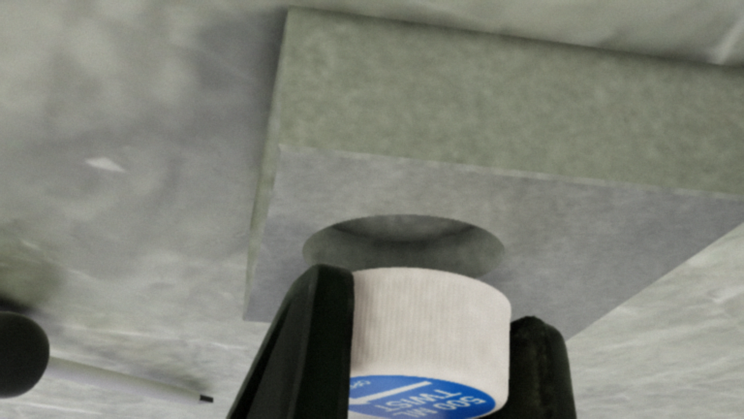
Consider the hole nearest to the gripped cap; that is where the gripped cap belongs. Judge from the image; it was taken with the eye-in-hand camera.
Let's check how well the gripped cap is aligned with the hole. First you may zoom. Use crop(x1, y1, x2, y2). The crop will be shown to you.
crop(310, 49, 680, 419)
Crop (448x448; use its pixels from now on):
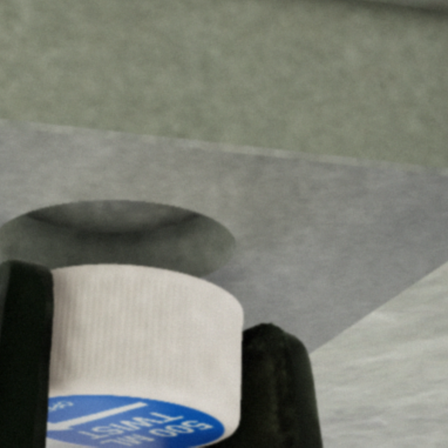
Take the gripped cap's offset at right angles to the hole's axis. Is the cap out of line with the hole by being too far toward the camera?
No
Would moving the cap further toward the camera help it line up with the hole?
Yes
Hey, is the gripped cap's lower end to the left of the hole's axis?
No
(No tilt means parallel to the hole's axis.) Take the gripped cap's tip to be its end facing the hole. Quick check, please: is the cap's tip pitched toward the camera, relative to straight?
No
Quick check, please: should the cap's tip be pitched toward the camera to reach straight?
Yes
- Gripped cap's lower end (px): (124, 309)
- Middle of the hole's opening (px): (112, 250)
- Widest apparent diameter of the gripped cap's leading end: 235 px
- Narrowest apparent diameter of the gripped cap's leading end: 83 px
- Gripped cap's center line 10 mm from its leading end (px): (120, 386)
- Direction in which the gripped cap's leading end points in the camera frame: [0.08, -0.89, 0.45]
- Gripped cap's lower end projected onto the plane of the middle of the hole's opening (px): (124, 258)
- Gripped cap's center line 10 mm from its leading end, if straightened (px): (125, 387)
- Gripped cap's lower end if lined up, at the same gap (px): (112, 302)
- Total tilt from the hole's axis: 4 degrees
